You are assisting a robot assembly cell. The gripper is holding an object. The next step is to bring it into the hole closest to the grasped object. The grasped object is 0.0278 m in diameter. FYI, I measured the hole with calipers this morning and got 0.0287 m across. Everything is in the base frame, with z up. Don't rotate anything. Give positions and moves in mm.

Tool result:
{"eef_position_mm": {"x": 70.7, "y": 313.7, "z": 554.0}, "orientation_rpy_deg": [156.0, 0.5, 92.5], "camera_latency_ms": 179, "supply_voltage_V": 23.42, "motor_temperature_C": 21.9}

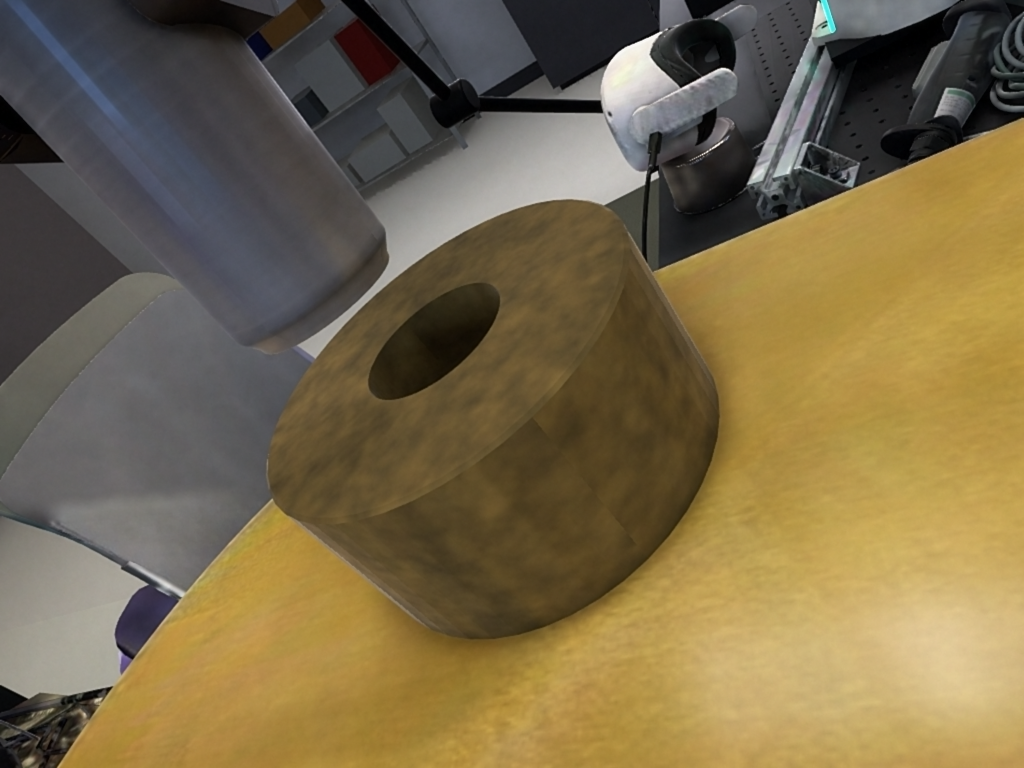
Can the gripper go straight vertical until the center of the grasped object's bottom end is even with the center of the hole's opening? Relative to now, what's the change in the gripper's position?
{"x": 0.0, "y": 0.0, "z": -19.8}

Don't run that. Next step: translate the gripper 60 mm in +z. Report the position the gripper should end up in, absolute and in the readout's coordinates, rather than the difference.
{"x": 70.7, "y": 313.7, "z": 614.0}
